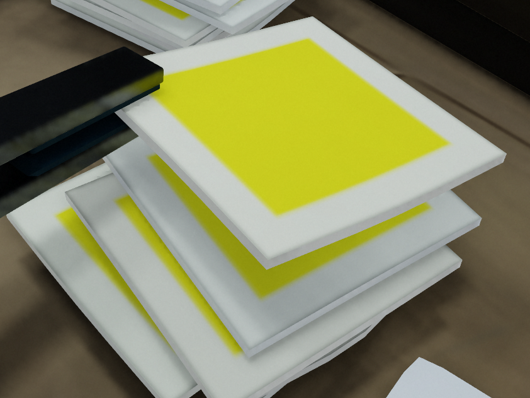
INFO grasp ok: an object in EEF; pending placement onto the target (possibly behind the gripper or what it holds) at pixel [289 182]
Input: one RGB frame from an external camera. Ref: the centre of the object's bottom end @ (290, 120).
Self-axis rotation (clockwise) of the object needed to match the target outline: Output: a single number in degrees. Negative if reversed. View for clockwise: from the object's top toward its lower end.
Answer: 3

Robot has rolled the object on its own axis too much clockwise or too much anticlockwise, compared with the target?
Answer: anticlockwise

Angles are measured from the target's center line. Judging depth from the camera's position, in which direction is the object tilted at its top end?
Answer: Away from the camera's position

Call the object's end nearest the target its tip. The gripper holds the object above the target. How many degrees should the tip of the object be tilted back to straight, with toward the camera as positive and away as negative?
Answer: -4°

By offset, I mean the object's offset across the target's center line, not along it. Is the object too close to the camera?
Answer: No.

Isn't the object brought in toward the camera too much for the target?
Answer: No

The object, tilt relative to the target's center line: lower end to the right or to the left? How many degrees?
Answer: Left, 3°

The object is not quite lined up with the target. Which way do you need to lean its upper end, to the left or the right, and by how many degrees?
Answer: To the left, 3°

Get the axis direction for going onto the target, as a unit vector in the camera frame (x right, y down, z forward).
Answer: [-0.09, 0.74, 0.67]

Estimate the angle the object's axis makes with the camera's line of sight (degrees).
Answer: 54°

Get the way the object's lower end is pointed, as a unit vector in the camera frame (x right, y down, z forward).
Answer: [-0.15, 0.77, 0.62]

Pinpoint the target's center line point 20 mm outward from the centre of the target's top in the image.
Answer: (293, 141)

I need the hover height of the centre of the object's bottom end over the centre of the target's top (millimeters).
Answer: 24.1 mm

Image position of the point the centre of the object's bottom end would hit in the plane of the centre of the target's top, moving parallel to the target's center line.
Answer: (286, 170)
